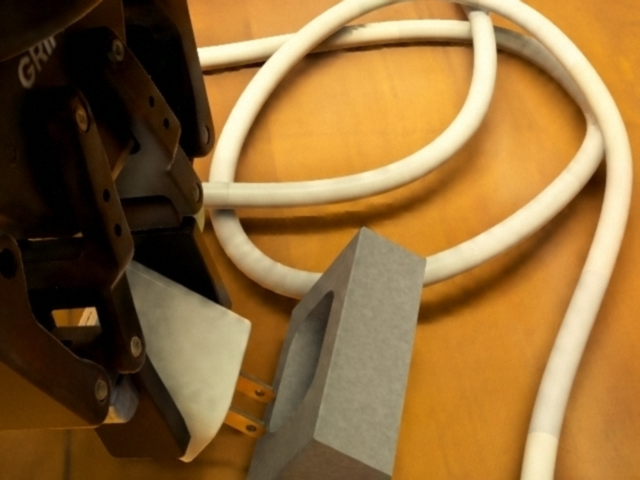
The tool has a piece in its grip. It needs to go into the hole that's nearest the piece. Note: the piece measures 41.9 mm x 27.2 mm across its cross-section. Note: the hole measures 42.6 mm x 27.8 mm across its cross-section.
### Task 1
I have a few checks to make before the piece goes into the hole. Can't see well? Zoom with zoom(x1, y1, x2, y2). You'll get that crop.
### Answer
zoom(10, 120, 370, 480)
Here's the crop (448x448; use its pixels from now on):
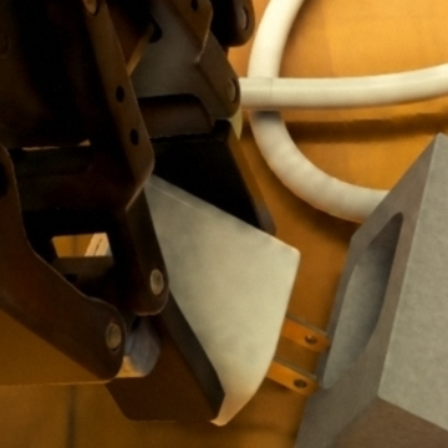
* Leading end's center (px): (322, 367)
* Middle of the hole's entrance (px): (363, 298)
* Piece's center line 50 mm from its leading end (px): (126, 269)
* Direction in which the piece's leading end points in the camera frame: [0.85, 0.47, 0.25]
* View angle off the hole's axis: 76°
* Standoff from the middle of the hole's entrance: 0.2 mm
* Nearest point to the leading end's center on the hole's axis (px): (362, 297)
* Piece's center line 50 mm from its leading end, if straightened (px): (123, 271)
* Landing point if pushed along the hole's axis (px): (323, 367)
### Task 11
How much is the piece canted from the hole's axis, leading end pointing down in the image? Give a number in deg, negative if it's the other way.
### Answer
+1
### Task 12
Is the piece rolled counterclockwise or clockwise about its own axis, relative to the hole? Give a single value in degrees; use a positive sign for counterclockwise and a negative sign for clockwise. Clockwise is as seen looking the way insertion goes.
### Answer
+1
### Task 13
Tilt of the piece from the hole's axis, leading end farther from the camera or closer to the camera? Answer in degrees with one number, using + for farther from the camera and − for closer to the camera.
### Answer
+3
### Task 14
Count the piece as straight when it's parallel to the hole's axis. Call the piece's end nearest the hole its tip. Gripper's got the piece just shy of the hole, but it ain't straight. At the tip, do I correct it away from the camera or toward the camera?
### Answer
Toward
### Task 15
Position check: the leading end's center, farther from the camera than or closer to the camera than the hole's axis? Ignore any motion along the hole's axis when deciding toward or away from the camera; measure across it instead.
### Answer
Farther
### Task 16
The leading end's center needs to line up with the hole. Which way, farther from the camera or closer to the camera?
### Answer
Closer
